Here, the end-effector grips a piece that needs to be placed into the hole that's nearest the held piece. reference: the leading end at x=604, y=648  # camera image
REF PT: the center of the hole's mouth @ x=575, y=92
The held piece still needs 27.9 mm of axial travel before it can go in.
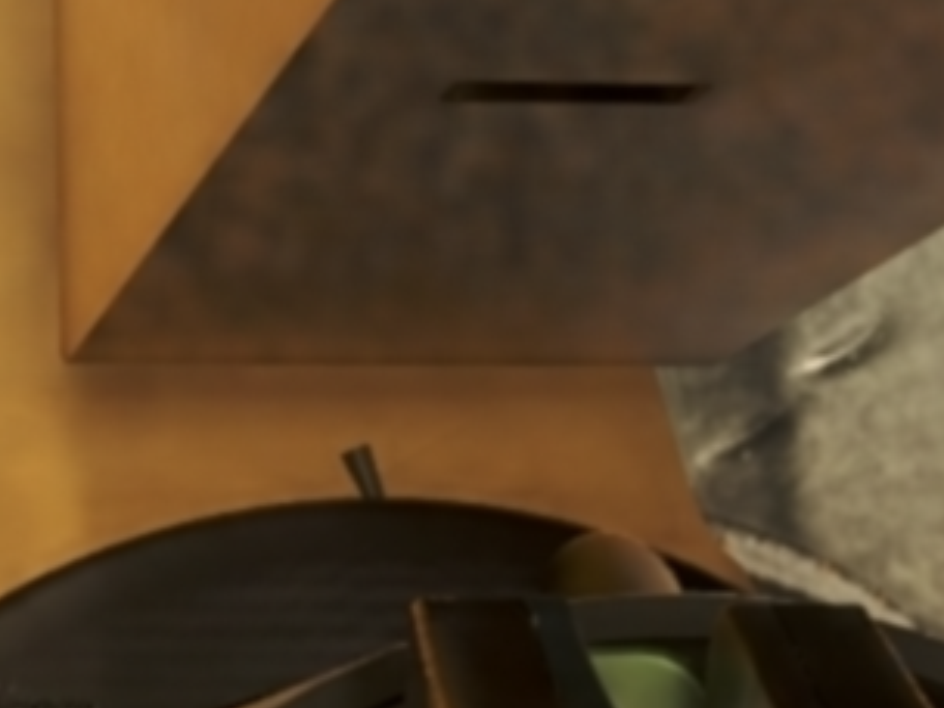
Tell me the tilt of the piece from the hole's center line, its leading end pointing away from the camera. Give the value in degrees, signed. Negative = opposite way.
0
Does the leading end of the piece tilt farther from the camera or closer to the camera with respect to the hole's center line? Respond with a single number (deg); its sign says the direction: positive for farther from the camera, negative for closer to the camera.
0
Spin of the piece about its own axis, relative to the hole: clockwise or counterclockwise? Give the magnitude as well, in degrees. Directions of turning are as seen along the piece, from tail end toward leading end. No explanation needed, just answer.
counterclockwise, 14 degrees
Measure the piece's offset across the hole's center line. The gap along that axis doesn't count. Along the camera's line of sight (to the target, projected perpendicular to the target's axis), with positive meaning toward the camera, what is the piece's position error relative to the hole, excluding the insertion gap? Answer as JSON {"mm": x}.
{"mm": 3}
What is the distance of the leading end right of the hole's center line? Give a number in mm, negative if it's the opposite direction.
0
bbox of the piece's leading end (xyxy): [506, 642, 705, 654]
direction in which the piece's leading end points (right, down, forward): [-0.01, -0.99, 0.10]
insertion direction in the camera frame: [-0.02, -0.99, 0.11]
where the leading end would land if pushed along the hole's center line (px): x=583, y=74
